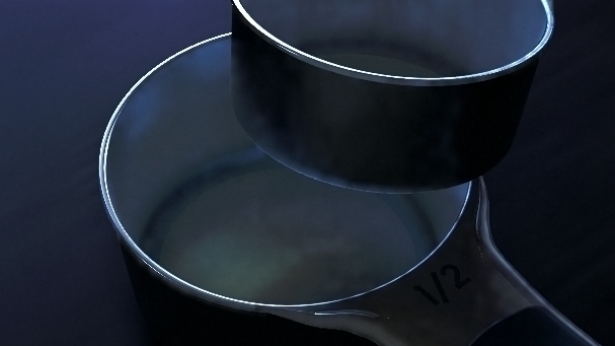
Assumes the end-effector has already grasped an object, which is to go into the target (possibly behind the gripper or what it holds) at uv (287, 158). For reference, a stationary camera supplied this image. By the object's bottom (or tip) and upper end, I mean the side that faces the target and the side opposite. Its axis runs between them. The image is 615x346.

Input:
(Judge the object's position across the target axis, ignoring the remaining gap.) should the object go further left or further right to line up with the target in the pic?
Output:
further left
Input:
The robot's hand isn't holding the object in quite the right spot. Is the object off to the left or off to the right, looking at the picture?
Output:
It's off to the right.
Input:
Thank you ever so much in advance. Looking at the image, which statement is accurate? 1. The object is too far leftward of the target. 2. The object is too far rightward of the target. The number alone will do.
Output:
2
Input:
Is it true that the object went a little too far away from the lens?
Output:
Yes
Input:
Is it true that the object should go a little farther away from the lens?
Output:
No
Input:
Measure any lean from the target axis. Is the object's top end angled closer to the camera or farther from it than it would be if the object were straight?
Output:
It's angled farther from the camera.
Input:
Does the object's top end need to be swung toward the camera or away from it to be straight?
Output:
The top end needs to be swung toward the camera.
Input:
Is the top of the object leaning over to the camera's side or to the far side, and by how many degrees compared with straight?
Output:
To the far side, 15 degrees.
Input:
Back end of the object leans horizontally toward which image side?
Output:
Right
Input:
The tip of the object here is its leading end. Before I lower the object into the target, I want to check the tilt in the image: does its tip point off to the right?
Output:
No
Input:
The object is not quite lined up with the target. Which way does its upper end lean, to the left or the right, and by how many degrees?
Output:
To the right, 6°
